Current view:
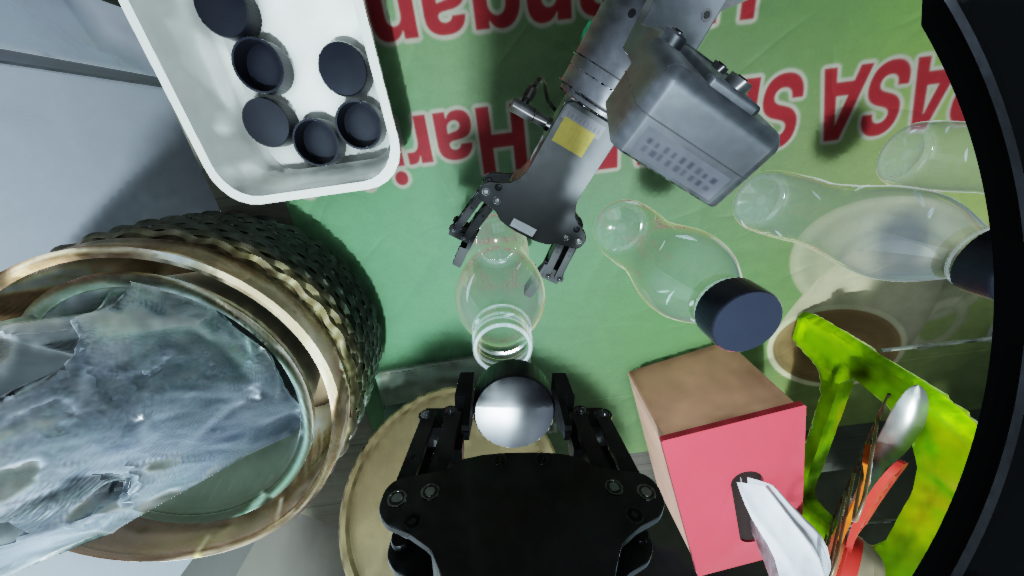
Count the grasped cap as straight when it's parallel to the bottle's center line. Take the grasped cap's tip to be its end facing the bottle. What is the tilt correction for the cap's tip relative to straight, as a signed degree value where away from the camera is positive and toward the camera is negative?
-12°
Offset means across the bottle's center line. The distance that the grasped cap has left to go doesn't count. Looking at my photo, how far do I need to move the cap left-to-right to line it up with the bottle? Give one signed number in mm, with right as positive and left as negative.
-3.6 mm
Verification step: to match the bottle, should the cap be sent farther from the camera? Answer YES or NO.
NO
